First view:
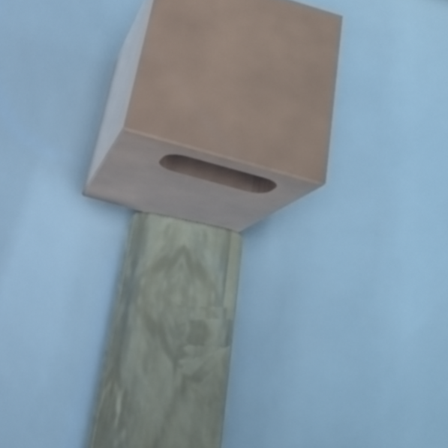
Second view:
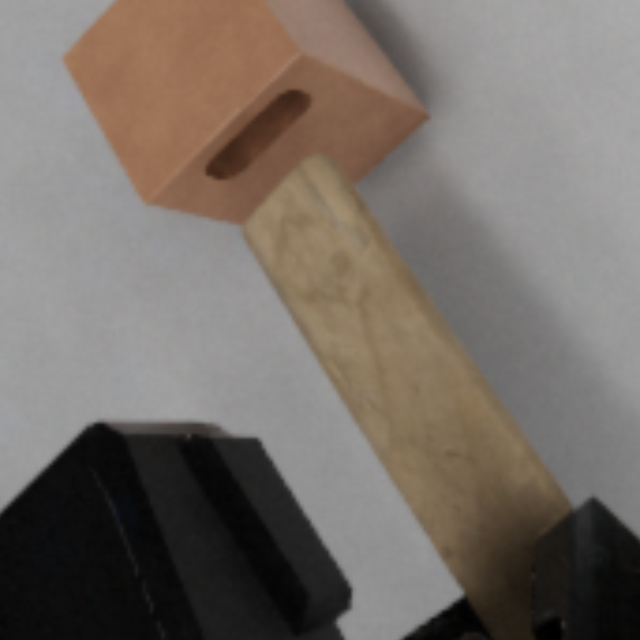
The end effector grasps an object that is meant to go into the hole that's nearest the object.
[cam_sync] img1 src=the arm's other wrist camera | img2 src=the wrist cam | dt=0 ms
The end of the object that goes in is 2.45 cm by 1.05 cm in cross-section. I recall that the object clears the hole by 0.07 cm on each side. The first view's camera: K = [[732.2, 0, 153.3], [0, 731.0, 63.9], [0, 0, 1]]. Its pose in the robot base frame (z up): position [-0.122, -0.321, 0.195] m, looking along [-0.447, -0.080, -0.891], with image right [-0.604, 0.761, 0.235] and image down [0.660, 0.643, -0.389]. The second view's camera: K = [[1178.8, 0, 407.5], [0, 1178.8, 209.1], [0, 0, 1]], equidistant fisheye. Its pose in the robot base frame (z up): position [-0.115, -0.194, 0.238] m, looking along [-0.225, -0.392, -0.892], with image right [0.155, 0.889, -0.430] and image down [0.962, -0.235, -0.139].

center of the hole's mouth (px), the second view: (258, 135)
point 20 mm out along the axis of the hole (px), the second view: (309, 212)
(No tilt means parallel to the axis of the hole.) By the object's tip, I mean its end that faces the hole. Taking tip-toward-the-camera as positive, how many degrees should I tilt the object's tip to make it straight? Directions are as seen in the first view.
4.2 degrees
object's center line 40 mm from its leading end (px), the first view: (156, 429)
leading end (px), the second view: (286, 195)
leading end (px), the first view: (186, 226)
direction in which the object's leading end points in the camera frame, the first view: [0.17, -0.85, 0.50]
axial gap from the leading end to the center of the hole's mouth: 11.6 mm
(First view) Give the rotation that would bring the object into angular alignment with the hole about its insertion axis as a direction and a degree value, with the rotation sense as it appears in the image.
clockwise 6.3 deg
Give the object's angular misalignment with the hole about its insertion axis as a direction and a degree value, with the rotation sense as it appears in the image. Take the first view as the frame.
anticlockwise 6.3 deg
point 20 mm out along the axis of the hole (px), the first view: (201, 265)
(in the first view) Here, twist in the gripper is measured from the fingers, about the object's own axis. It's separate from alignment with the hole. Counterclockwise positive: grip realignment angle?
-5.5°
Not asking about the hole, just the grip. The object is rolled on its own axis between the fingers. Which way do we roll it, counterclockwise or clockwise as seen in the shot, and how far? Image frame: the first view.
Clockwise, 5.5°
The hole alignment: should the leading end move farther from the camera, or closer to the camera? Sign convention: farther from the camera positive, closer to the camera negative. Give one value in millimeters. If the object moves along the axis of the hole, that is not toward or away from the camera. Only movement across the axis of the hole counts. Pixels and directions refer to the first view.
-3.3
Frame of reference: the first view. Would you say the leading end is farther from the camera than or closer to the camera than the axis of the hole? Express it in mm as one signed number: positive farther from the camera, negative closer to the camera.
3.3
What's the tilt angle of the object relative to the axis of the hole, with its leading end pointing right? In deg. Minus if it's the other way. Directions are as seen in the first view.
-1.9
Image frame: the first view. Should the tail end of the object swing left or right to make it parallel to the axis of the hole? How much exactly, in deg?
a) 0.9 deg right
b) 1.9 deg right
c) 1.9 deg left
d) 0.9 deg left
c
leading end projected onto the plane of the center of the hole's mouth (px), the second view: (257, 151)
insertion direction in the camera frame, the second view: [-0.54, -0.75, 0.38]
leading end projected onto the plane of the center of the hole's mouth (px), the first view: (196, 175)
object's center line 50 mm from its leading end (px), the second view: (417, 398)
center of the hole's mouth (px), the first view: (217, 174)
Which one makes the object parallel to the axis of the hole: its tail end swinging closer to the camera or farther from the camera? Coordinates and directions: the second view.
farther
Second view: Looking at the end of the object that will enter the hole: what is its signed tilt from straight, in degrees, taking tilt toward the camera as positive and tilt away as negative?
-4.6°
